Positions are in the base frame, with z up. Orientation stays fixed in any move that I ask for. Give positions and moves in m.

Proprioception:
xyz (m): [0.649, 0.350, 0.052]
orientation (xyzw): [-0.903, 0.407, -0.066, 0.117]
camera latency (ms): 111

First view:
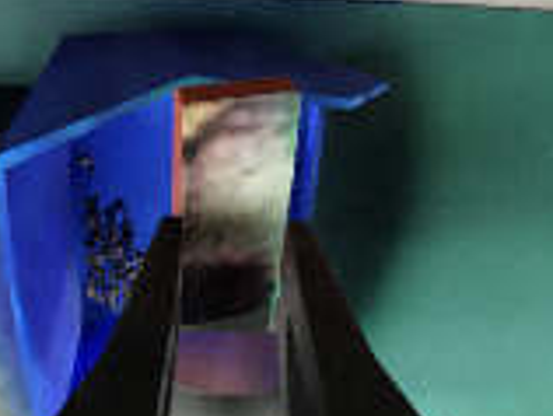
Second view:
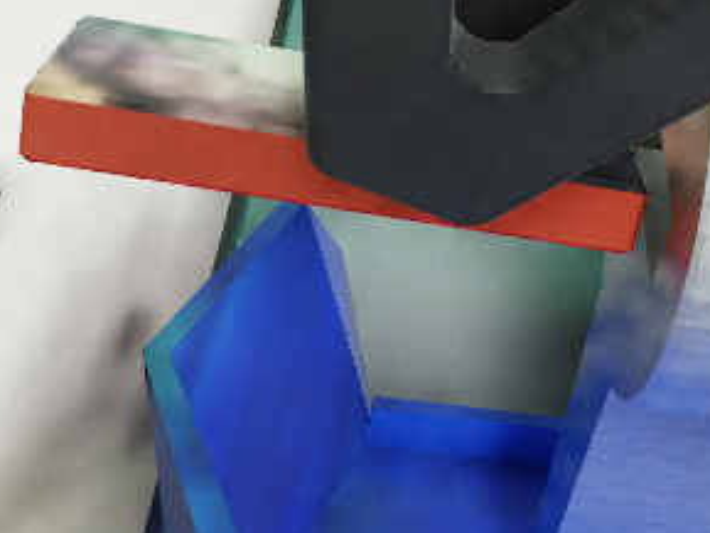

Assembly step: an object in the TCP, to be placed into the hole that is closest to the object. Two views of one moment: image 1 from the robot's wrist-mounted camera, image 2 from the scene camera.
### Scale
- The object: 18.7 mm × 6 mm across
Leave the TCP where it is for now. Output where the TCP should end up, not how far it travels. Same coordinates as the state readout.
[0.649, 0.350, 0.052]
